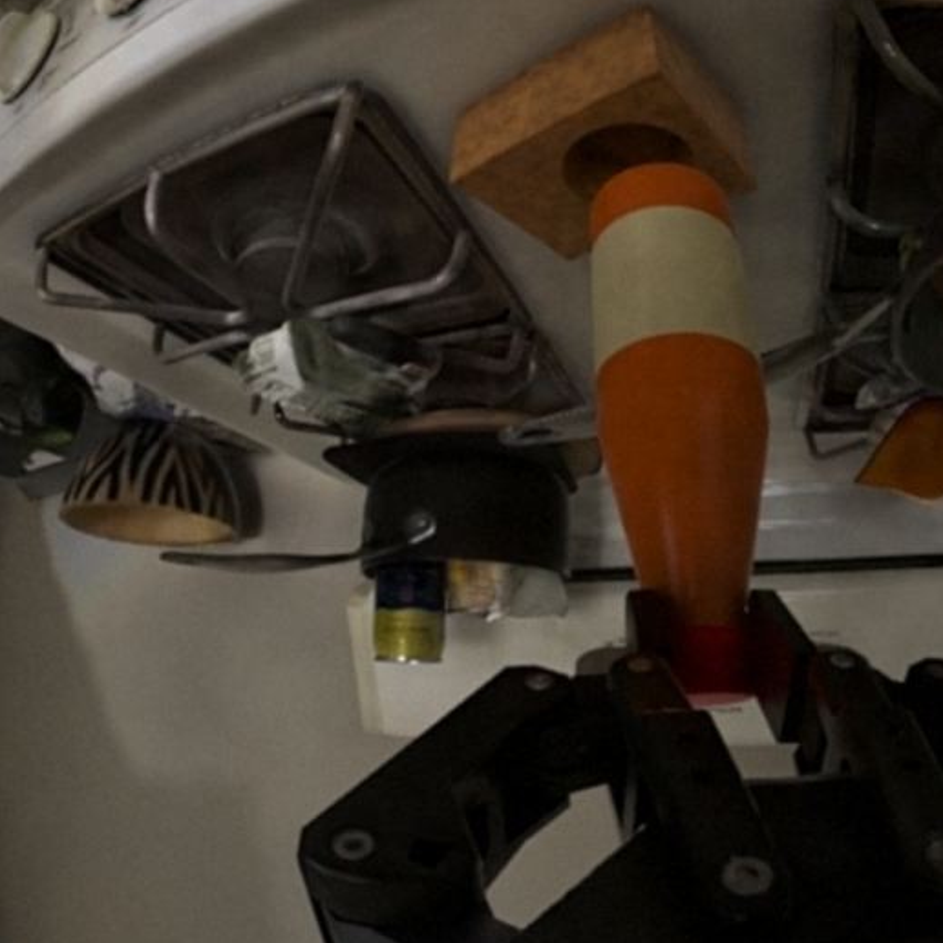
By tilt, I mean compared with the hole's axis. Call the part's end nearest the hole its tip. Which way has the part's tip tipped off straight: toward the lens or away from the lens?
Away from the lens, by 9°.
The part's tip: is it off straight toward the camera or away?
Away, by 9°.
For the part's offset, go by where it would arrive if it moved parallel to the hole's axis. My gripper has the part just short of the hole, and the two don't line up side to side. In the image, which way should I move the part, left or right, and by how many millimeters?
Left, 9 mm
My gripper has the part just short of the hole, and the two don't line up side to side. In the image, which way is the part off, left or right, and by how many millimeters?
Right, 9 mm
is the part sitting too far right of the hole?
yes
